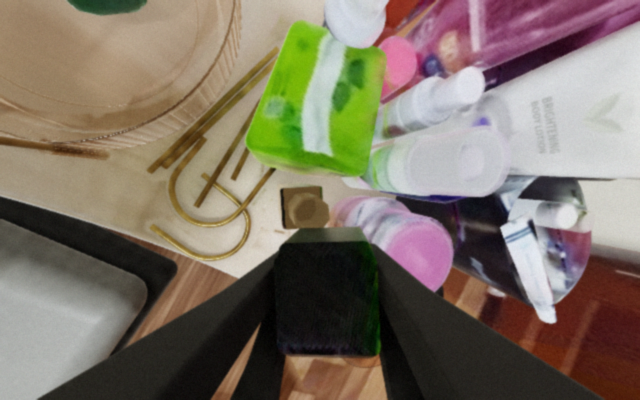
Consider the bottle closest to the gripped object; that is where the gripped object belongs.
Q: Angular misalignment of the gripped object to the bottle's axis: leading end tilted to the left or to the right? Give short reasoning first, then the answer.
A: Leading end at (330, 263)
30 mm back along its center line: (326, 298)
If it were straight, that would be at (363, 307)
The difference has a component of 34.7 px to the left
At about 3.4 px/mm, that's 34.7 / 3.4 = 10.2 mm
Its tail end leans asin(10.2 / 30) = 20° that way, so its leading end points to the right
Final answer: right

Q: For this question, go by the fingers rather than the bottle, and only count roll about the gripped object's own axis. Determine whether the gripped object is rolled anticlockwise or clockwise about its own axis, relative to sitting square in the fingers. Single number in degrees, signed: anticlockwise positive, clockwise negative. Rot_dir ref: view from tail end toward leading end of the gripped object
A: -1

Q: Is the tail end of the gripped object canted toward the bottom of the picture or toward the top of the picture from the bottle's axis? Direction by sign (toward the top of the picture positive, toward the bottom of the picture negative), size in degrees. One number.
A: +6

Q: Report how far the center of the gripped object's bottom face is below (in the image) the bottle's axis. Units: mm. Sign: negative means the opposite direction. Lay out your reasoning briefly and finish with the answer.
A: Leading end at (330, 263), bottle at (311, 215)
Gap along the axis ≈ 38.3 mm
Pushed straight on, it lands at (310, 237)
Its miss has a component of 22.7 px toward the bottom of the picture
Scale that way ≈ 1.62 px/mm
Offset = 22.7 / 1.62 = 14.0 mm
Final answer: +14.0

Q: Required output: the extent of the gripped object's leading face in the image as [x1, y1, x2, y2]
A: [296, 226, 364, 300]

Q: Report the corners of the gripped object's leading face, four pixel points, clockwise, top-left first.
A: (296, 228), (361, 226), (364, 300), (299, 300)

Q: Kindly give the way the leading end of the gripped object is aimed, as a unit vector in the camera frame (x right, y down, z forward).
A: [0.09, 0.00, 1.00]

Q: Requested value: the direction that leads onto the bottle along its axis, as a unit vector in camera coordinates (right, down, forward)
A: [-0.26, -0.11, 0.96]

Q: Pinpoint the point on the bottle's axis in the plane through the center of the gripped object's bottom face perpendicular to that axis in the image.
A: (332, 231)
